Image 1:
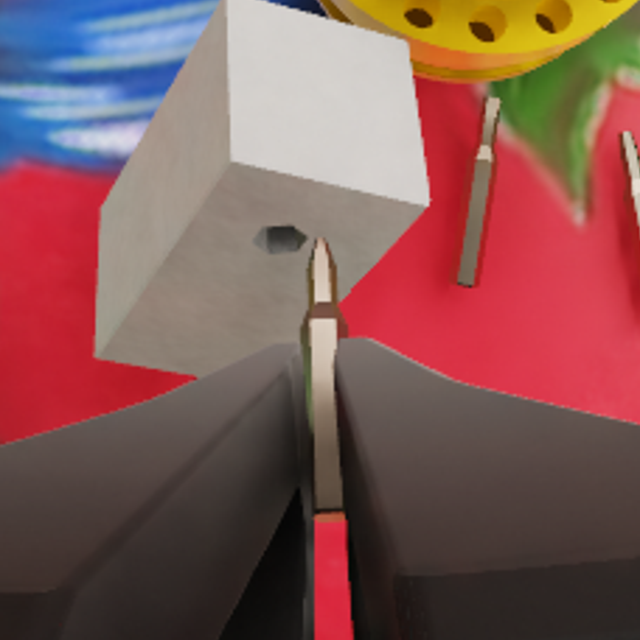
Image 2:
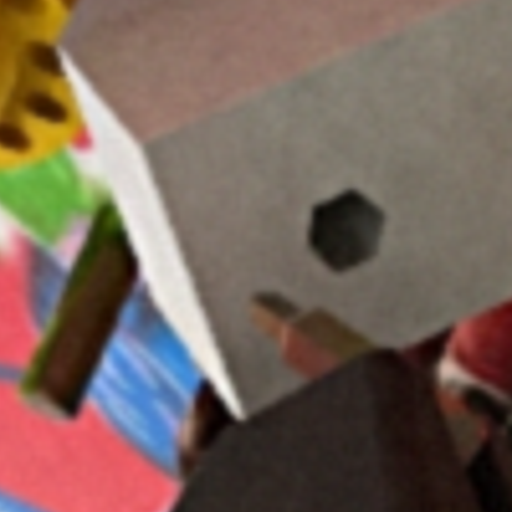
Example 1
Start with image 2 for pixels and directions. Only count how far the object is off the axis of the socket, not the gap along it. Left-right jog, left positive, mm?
-7.6 mm
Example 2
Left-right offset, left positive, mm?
7.6 mm
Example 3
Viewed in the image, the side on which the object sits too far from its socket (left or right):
Left
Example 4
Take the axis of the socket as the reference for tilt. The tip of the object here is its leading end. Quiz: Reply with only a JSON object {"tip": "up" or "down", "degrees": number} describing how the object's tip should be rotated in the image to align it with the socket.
{"tip": "up", "degrees": 4.4}
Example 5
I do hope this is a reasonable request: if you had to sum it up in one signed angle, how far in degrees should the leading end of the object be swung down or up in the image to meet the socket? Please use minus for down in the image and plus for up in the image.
+4.4°
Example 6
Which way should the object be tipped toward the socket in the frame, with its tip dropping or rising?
rising
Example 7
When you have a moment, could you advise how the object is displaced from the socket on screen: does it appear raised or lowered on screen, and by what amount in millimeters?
Lowered, 2.1 mm
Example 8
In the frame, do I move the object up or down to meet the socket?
up
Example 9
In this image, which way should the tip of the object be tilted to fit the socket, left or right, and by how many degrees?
Right, 6.2 degrees
